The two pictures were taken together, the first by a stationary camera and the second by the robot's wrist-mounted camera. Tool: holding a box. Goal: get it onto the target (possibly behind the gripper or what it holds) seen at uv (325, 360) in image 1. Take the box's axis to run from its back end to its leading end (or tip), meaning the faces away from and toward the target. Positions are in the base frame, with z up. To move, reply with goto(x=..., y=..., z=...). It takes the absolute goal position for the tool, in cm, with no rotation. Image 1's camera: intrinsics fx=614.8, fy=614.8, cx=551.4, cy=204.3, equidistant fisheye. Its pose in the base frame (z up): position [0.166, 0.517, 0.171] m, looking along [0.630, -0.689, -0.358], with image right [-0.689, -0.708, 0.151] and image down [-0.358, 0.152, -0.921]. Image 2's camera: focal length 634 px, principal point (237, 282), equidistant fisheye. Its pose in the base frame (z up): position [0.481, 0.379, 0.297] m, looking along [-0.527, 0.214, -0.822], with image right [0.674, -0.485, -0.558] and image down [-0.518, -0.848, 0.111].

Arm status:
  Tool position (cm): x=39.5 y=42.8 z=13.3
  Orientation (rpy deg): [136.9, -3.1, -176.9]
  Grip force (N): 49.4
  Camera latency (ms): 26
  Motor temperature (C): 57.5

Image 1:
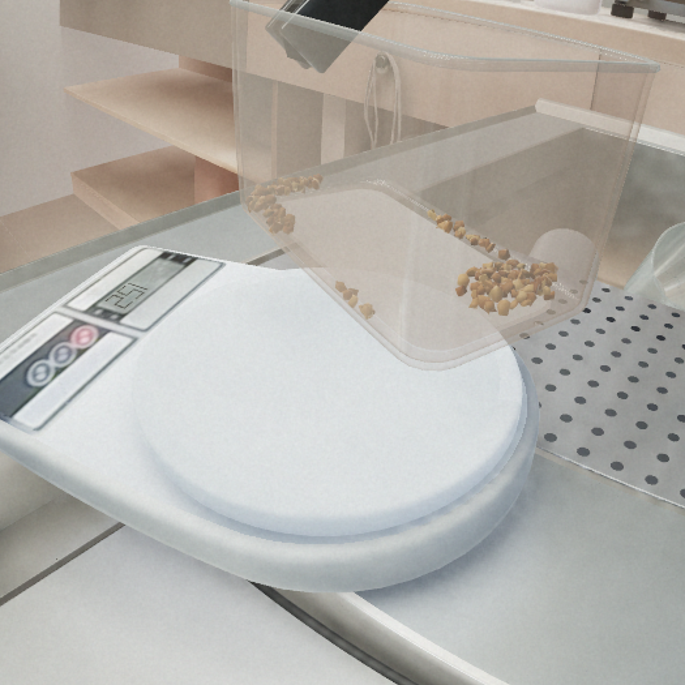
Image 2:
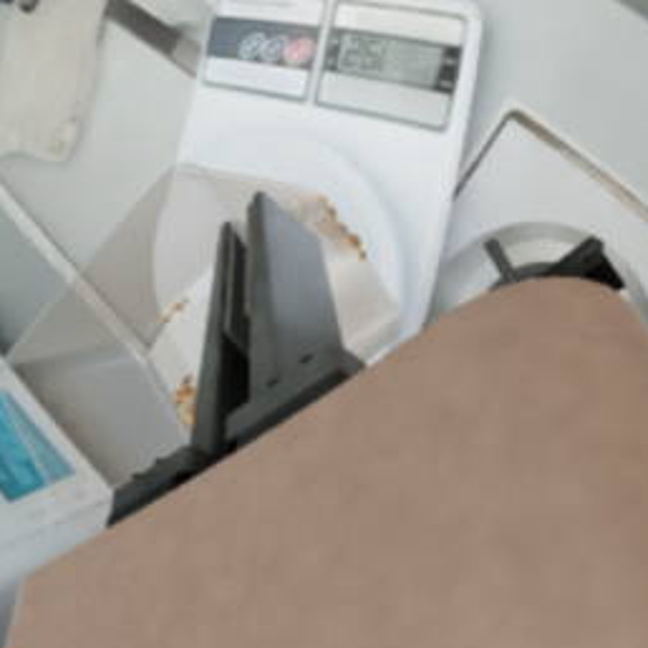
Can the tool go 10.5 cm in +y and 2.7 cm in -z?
goto(x=39.5, y=53.3, z=10.6)
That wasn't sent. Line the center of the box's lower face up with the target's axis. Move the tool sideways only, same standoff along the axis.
goto(x=39.3, y=45.6, z=13.3)
